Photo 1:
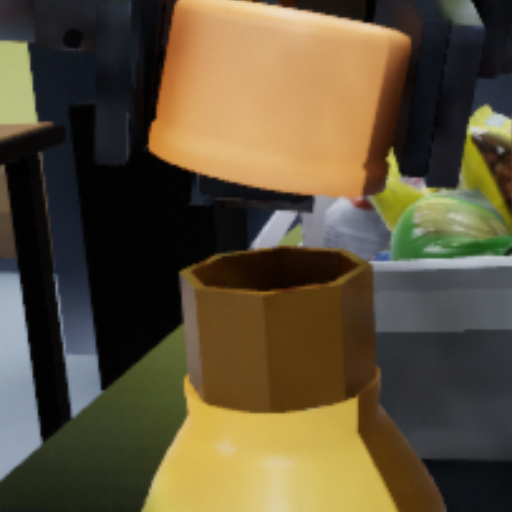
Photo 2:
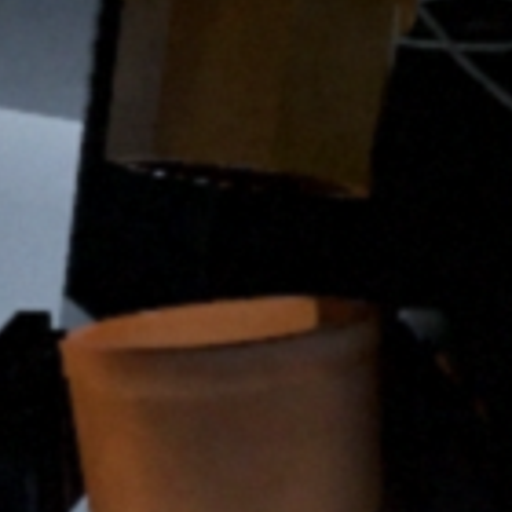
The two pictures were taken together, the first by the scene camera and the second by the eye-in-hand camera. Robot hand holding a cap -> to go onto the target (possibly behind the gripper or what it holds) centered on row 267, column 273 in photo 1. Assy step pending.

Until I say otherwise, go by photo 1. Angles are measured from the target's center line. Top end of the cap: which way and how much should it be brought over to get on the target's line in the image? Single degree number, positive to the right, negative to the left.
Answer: -14°

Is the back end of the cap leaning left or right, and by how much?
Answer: Right, 14°

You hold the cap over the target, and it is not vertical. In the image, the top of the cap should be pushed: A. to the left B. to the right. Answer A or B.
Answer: A
